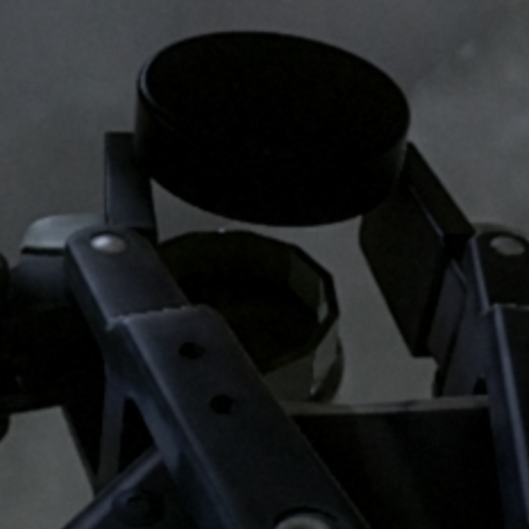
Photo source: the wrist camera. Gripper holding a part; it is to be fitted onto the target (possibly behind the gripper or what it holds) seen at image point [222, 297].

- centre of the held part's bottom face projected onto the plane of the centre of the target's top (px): [264, 243]
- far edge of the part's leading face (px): [265, 87]
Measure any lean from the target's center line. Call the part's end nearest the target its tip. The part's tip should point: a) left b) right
b
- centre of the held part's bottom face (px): [267, 149]
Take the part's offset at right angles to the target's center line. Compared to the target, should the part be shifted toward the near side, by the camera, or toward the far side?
Toward the near side, 15.5 mm.
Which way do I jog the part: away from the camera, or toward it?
toward
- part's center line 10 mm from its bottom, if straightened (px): [268, 96]
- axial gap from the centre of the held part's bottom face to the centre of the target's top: 19.3 mm
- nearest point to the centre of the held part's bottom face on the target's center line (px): [223, 200]
